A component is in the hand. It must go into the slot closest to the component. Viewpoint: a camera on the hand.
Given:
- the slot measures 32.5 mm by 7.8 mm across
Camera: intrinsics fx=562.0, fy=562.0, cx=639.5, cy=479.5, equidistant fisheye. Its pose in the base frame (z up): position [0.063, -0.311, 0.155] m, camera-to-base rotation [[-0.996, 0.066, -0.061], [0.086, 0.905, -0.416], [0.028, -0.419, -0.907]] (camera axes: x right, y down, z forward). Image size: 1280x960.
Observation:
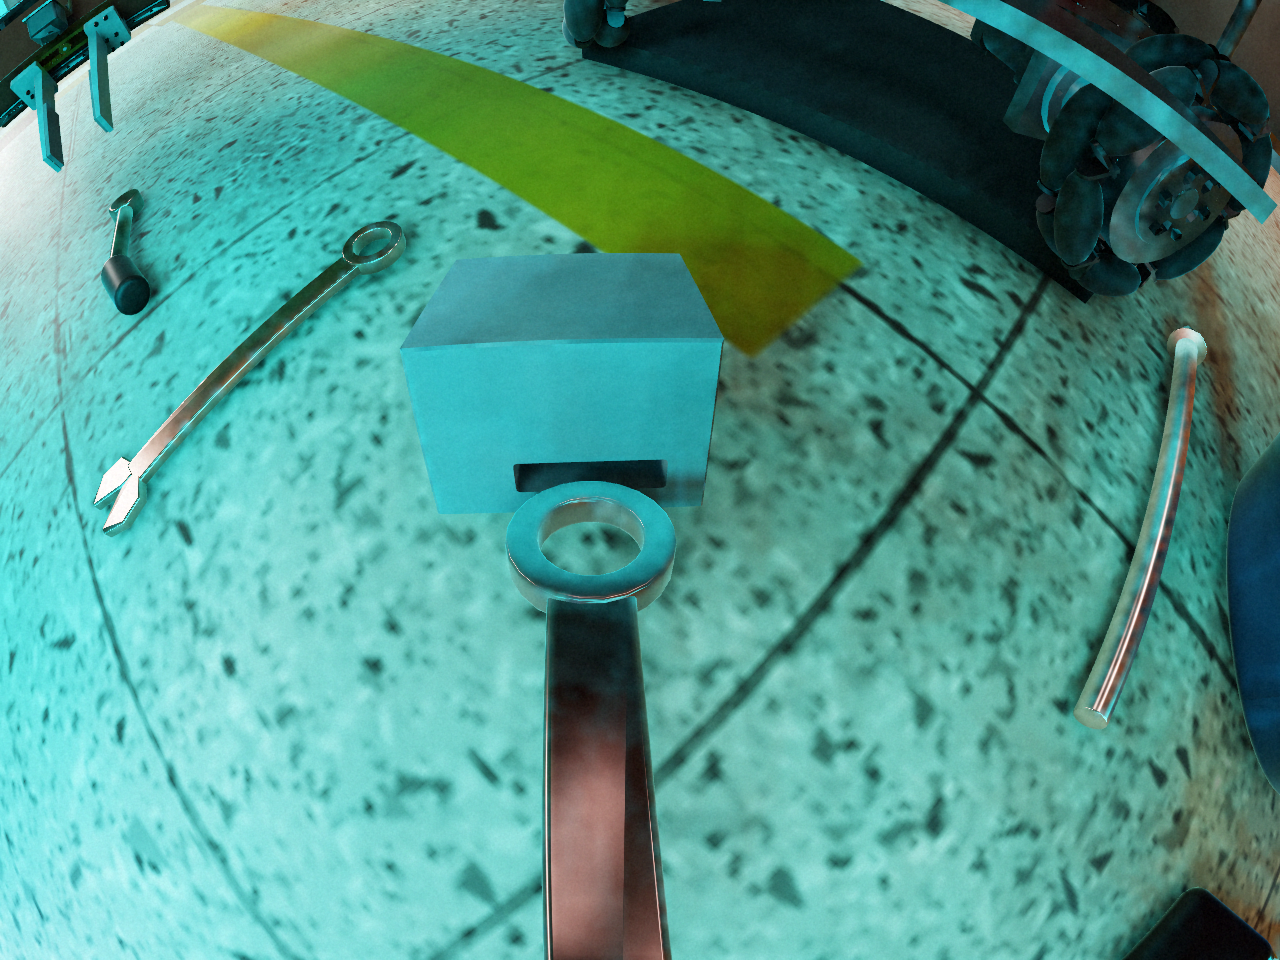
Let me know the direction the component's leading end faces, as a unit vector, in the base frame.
[-0.01, -0.90, -0.44]

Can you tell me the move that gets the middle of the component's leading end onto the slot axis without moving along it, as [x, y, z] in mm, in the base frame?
[-0.4, -0.9, 1.8]

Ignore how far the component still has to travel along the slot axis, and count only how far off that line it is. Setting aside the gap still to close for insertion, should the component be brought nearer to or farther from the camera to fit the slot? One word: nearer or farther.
nearer

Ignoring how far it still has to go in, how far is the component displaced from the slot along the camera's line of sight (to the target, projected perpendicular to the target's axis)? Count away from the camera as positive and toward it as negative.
+2.0 mm

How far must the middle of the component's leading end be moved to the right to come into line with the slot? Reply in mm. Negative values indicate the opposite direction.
0.3

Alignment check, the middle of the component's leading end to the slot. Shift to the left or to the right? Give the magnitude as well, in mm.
0.3 mm right

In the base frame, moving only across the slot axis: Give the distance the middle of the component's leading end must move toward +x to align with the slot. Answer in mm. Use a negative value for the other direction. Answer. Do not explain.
-0.4

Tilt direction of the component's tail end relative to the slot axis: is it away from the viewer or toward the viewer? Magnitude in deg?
0 degrees

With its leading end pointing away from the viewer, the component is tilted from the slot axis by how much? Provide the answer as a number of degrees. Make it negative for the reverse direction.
0

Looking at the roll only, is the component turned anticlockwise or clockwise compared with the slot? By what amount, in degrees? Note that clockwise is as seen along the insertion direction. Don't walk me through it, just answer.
2 degrees clockwise

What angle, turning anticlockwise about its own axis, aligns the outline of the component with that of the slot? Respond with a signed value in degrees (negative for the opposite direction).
2

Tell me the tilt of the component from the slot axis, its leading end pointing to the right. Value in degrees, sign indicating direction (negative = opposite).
1
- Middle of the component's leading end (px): x=590, y=492
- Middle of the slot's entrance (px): x=590, y=476
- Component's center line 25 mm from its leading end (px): x=591, y=583
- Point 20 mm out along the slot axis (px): x=593, y=544
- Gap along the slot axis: 2.9 mm
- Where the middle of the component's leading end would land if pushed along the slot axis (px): x=589, y=483
